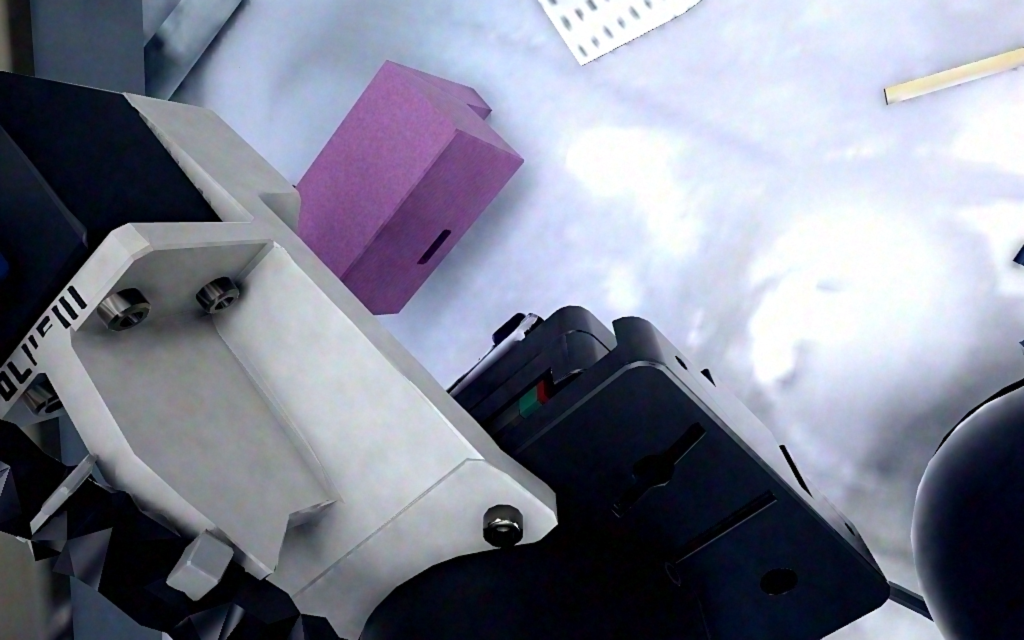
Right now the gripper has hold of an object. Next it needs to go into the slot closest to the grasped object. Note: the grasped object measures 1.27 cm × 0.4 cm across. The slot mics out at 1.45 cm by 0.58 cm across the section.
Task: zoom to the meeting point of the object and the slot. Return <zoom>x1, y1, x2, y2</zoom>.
<zoom>350, 160, 530, 340</zoom>
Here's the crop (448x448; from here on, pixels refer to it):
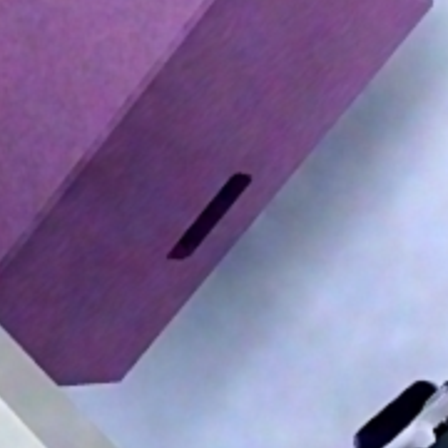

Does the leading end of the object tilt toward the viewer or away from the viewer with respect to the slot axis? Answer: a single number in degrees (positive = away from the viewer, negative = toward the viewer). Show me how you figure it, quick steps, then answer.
If it were straight, the object would be seen about 76° from end-on
It's seen about 72° from end-on
Its rear end leans 76 - 72 = 4° toward the viewer, so its leading end points away from the viewer
Final answer: +4

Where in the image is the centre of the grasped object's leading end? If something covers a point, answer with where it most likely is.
[390, 406]

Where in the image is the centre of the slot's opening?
[210, 217]

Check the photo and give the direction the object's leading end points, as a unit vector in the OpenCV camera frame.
[-0.54, -0.78, 0.31]

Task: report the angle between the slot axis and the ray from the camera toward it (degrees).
68°

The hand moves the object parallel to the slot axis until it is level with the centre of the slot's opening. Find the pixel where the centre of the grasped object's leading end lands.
[205, 211]
